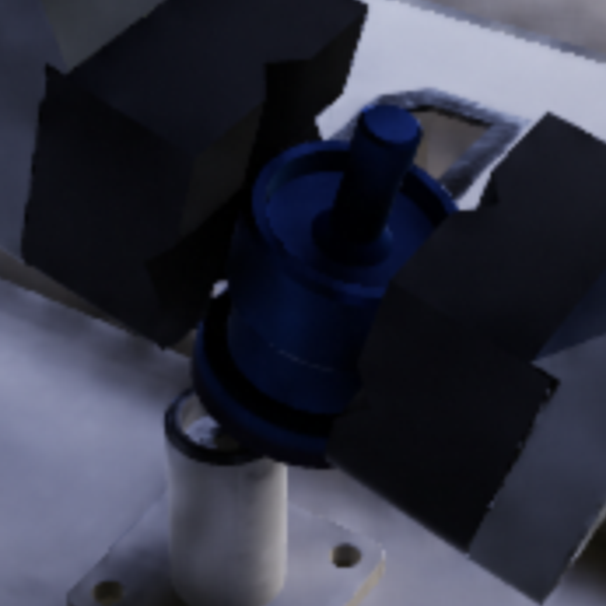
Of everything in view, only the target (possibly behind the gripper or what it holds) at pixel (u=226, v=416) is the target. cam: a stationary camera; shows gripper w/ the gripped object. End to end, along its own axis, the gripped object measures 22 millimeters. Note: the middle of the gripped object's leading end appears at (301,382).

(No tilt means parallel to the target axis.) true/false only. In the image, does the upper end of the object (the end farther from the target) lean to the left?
false
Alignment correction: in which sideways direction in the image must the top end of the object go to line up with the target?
Left
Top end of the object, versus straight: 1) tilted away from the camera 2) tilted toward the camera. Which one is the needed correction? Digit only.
1
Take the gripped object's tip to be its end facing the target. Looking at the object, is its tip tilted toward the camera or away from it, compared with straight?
away
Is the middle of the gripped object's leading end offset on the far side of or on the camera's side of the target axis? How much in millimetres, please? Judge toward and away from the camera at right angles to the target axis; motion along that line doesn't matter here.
Camera's side, 3.9 mm
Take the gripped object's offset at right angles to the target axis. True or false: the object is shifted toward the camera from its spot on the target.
True
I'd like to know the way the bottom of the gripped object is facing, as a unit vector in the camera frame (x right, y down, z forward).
[-0.19, 0.62, 0.76]
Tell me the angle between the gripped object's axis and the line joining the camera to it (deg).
42 deg
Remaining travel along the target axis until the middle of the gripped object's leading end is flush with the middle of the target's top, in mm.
6.4 mm
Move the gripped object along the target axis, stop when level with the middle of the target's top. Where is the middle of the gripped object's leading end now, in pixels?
(299,457)
